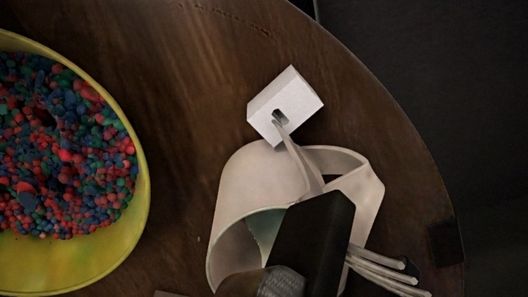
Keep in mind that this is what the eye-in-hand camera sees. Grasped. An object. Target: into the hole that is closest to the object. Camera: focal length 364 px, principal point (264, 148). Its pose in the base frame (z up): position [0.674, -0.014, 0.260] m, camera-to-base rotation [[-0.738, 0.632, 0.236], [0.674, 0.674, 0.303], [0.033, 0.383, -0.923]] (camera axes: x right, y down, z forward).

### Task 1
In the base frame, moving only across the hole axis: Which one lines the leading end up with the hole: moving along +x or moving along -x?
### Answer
-x
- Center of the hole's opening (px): (280, 117)

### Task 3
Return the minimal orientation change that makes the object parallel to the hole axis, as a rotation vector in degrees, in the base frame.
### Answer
[1, 6, 0]

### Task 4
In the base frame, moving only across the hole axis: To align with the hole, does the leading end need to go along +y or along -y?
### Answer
-y

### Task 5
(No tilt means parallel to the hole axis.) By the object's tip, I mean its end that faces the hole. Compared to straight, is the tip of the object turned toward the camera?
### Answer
No

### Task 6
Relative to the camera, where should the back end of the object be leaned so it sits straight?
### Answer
Away from the camera

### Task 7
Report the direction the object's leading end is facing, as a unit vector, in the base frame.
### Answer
[0.10, -0.03, -0.99]

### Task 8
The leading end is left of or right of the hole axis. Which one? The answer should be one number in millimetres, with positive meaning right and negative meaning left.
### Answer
-3.0

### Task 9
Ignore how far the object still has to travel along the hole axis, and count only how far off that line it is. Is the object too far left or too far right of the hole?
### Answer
left
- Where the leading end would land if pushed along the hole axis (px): (276, 122)
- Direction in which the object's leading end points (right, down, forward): [-0.13, -0.33, 0.93]
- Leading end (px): (277, 124)

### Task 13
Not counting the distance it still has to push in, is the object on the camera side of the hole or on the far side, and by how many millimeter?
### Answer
On the far side, 3.1 mm.

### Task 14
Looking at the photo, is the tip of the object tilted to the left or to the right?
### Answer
To the left.

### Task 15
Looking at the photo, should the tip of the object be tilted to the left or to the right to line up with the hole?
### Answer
To the right.
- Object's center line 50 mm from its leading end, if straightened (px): (283, 156)
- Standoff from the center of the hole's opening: 3.5 mm
